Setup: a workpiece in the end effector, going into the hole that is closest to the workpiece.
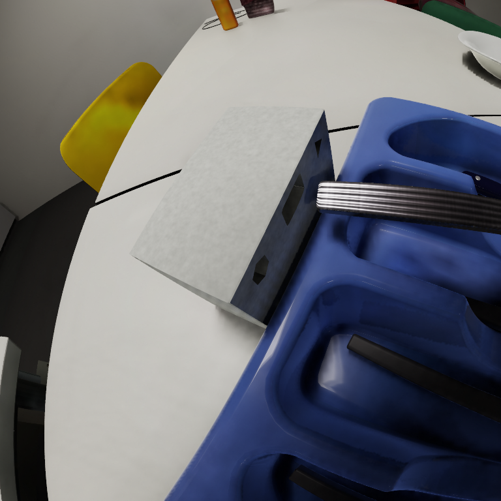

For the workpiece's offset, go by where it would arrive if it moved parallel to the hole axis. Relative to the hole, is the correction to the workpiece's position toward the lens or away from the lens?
Toward the lens
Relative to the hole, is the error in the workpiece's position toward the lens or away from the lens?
Away from the lens
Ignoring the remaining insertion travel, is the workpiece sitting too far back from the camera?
Yes.
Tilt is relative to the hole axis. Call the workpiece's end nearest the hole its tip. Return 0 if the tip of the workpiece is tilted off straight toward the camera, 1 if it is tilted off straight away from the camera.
0
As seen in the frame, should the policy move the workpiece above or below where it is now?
Below
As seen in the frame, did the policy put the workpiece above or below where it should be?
Above
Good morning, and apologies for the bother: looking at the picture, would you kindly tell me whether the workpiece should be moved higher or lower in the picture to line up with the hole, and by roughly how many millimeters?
Lower, by 3.0 mm
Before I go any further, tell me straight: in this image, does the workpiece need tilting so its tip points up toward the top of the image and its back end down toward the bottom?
Yes
